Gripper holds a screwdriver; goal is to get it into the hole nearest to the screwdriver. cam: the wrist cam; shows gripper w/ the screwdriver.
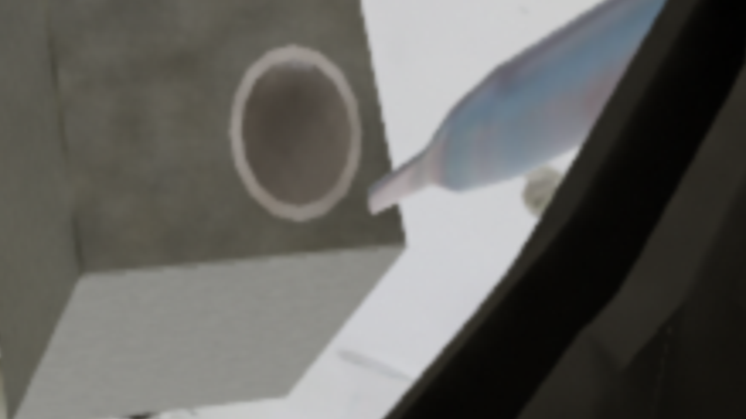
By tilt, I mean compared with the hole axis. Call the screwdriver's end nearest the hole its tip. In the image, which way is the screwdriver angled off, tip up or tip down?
Tip up
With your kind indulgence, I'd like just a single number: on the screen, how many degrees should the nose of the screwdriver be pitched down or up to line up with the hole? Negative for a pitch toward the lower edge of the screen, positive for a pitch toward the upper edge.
-8°
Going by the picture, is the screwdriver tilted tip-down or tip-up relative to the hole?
tip-up
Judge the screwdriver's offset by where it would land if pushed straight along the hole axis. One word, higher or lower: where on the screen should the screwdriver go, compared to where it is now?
higher
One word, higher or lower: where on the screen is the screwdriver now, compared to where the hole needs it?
lower
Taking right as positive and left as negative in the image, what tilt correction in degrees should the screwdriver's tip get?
7°
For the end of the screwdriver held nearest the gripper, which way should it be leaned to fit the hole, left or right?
left
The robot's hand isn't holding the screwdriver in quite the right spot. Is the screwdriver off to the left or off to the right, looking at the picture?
It's off to the right.
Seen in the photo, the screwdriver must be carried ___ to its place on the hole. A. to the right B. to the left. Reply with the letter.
B
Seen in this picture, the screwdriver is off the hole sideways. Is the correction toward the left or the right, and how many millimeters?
Toward the left, 7 mm
